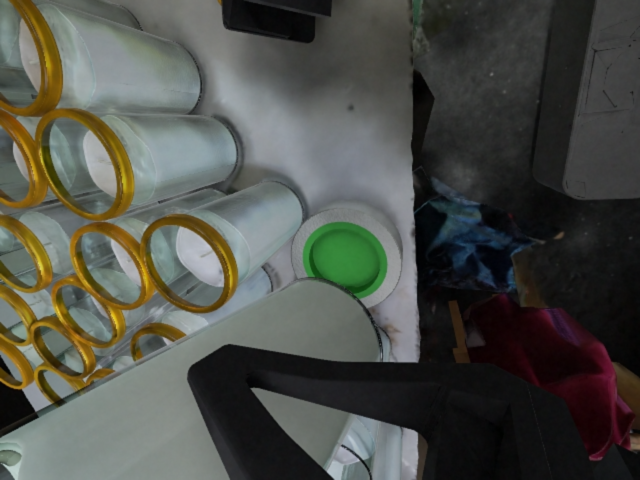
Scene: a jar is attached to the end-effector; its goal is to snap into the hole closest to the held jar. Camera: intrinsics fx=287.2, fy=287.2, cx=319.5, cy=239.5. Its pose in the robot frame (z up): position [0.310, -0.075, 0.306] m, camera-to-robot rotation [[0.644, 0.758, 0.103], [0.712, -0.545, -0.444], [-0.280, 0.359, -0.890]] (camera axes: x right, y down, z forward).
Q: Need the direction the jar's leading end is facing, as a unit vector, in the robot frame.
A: [0.28, 0.04, -0.96]

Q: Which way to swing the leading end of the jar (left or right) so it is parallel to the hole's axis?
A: Left

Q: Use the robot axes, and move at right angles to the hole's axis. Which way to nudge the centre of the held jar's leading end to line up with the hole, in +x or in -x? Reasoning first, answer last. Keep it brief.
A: Move right ≈ -7.5 mm, along [0.88, 0.47, 0.00]
Move away from the camera ≈ 21.8 mm, along [0.47, -0.88, 0.00]
x: -7.5 × 0.88 + 21.8 × 0.47 = 3.6 mm
Final answer: +x

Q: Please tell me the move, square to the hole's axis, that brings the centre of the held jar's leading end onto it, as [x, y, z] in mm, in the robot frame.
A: [3.7, -22.7, 0.0]

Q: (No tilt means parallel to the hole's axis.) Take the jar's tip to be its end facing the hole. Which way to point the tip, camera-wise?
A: Toward the camera.

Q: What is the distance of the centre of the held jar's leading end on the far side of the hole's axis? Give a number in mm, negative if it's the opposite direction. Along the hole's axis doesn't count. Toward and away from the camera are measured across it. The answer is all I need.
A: -21.8

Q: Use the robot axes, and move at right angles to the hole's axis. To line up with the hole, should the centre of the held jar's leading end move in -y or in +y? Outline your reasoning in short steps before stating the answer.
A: Move right ≈ -7.5 mm, along [0.88, 0.47, 0.00]
Move away from the camera ≈ 21.8 mm, along [0.47, -0.88, 0.00]
y: -7.5 × 0.47 + 21.8 × -0.88 = -22.7 mm
Final answer: -y
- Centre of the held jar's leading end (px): (320, 338)
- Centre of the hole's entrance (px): (343, 262)
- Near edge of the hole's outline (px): (356, 232)
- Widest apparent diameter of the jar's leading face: 133 px
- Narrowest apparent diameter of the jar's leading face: 101 px
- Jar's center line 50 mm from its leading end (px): (261, 395)
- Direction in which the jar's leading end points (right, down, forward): [0.48, -0.16, 0.86]
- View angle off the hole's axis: 29°
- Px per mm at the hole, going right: 1.0
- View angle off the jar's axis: 40°
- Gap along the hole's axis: 130.8 mm
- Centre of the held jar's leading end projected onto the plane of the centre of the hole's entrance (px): (358, 247)
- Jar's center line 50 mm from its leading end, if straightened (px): (285, 422)
